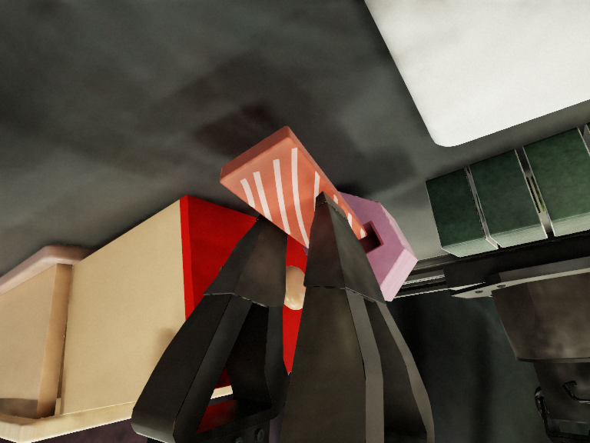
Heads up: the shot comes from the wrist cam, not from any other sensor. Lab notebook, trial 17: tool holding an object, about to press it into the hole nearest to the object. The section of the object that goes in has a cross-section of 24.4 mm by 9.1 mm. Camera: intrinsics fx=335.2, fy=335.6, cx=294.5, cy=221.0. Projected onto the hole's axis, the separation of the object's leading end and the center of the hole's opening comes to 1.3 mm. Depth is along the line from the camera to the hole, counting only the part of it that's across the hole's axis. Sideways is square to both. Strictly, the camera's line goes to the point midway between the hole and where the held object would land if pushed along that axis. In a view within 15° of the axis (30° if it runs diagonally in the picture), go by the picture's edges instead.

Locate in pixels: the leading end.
(341, 239)
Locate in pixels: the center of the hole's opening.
(349, 247)
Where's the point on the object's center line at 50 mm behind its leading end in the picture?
(295, 194)
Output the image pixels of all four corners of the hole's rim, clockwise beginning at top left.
(320, 250), (369, 222), (381, 244), (330, 272)
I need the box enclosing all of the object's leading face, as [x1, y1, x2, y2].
[315, 220, 367, 259]
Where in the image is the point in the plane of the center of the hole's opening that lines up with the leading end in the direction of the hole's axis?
(342, 240)
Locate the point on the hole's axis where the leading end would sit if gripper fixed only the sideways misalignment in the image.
(348, 247)
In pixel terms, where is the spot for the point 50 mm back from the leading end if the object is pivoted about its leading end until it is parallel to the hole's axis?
(289, 211)
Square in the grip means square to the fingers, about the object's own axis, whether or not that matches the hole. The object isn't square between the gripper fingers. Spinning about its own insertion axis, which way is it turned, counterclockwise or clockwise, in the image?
counterclockwise
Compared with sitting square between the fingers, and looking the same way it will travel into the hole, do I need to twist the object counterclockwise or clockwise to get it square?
clockwise
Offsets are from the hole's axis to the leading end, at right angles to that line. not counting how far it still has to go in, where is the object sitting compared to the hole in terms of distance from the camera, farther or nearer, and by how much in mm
farther, 5.1 mm
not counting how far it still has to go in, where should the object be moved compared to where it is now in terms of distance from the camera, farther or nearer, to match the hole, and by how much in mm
nearer, 5.1 mm
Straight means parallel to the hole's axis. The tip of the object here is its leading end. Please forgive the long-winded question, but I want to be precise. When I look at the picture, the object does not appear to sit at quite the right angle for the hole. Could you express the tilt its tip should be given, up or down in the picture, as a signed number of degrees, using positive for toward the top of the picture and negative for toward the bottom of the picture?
+7°
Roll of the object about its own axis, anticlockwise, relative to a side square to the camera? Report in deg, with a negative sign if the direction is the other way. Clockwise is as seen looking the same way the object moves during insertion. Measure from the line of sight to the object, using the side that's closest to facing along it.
-19
